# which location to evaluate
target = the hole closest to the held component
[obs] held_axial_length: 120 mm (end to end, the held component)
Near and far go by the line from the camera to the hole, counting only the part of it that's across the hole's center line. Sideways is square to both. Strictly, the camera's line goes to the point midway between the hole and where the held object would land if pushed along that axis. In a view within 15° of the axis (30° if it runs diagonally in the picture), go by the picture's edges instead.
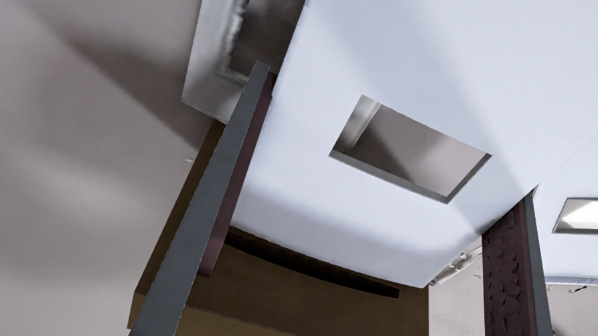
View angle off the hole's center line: 36.4 degrees
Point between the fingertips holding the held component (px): (393, 151)
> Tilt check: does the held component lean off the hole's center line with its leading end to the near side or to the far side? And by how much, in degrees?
0.0 degrees
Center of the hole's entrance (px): (310, 267)
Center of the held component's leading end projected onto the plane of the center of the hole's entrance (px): (316, 276)
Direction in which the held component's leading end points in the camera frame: [-0.46, 0.54, 0.71]
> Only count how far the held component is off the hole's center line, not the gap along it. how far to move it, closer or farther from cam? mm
farther, 1.6 mm
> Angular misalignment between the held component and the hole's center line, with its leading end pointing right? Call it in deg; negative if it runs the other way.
+1.3
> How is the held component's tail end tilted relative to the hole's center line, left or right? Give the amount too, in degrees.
Left, 1.3 degrees
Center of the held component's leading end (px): (331, 257)
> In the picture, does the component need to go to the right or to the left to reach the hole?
It needs to go to the left.
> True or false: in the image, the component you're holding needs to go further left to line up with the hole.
True
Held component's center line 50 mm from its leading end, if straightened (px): (396, 174)
